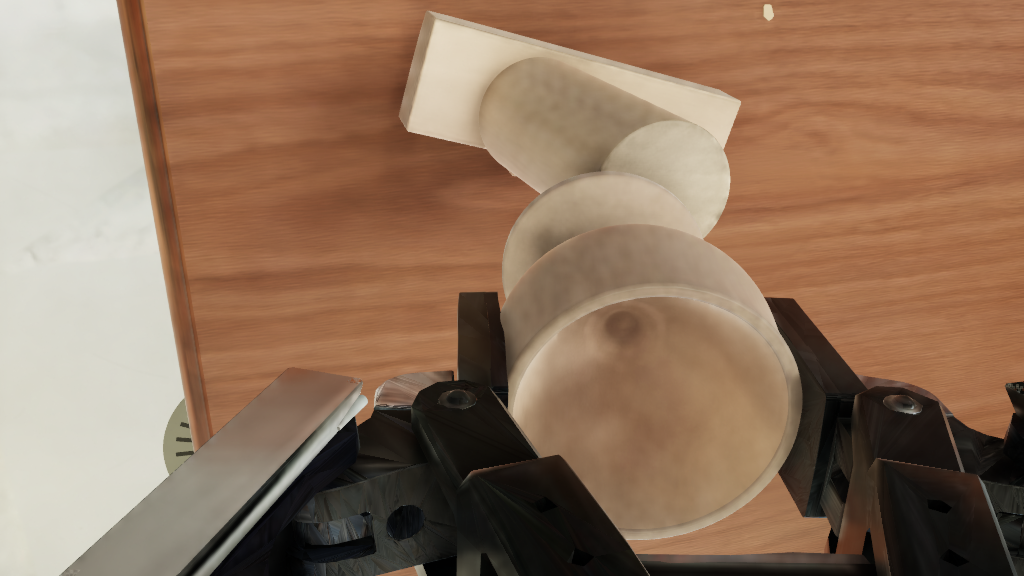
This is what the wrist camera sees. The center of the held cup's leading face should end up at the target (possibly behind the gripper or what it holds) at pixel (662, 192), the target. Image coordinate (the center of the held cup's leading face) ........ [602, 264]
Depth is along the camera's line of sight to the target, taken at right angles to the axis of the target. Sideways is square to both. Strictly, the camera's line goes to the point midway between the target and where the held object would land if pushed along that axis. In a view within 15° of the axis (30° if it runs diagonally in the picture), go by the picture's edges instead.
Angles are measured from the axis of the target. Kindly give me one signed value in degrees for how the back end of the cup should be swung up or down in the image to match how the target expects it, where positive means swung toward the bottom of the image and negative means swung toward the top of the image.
-9°

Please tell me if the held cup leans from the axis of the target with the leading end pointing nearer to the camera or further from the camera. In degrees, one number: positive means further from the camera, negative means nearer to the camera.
8

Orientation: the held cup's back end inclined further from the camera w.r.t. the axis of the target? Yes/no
no

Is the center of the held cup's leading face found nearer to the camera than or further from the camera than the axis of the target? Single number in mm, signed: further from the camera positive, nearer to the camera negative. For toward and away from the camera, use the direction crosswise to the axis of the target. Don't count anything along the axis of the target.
-3.0

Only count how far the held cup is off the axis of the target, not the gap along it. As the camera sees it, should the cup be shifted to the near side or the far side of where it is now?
the far side

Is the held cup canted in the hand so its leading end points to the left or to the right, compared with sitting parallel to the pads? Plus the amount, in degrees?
0°
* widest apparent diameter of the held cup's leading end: 201 px
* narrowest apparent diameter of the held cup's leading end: 179 px
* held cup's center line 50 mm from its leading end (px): [642, 394]
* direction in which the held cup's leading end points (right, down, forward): [-0.04, -0.44, 0.90]
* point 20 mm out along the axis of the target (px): [703, 225]
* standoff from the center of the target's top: 8.0 mm
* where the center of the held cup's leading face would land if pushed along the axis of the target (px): [589, 249]
